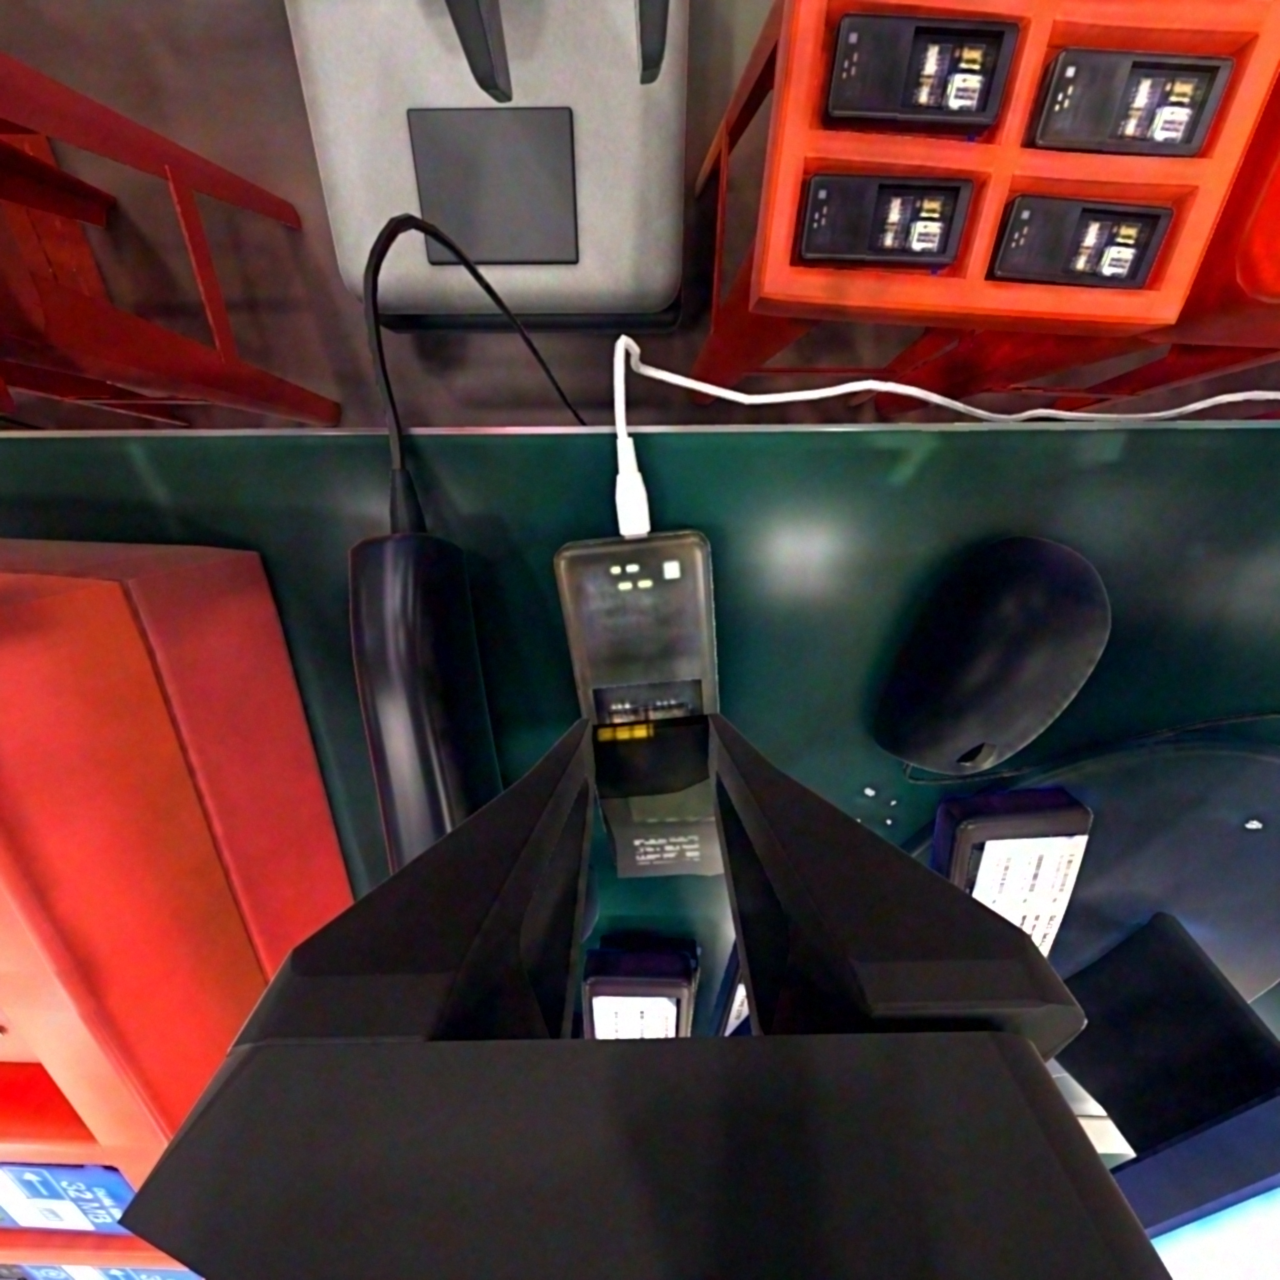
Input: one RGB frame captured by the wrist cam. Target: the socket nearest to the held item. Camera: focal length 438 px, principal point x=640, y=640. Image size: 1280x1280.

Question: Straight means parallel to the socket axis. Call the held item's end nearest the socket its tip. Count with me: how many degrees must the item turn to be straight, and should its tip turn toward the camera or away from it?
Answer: 6 degrees, away from the camera.

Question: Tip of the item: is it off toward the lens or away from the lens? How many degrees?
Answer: Toward the lens, 6°

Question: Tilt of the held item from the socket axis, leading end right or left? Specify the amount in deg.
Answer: 0°

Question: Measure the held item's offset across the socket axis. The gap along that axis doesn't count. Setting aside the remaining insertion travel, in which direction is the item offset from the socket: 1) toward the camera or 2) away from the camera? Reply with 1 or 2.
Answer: 1

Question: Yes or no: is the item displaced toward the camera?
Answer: Yes

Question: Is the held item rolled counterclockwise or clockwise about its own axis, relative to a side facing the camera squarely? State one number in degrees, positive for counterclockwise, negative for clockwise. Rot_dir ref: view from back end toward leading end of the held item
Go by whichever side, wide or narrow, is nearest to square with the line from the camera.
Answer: 5

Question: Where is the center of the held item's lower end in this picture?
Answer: x=658, y=789

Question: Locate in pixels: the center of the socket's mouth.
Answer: x=654, y=753

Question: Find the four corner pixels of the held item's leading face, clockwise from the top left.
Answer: x=585, y=723, x=711, y=712, x=719, y=844, x=615, y=852

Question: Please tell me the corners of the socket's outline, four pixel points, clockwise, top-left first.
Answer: x=590, y=688, x=702, y=677, x=711, y=811, x=613, y=819

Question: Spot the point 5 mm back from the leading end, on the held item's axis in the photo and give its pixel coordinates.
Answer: x=658, y=802

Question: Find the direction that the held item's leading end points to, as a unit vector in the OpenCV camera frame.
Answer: [0.01, -0.46, 0.89]

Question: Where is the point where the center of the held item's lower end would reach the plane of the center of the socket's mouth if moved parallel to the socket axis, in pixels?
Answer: x=656, y=742
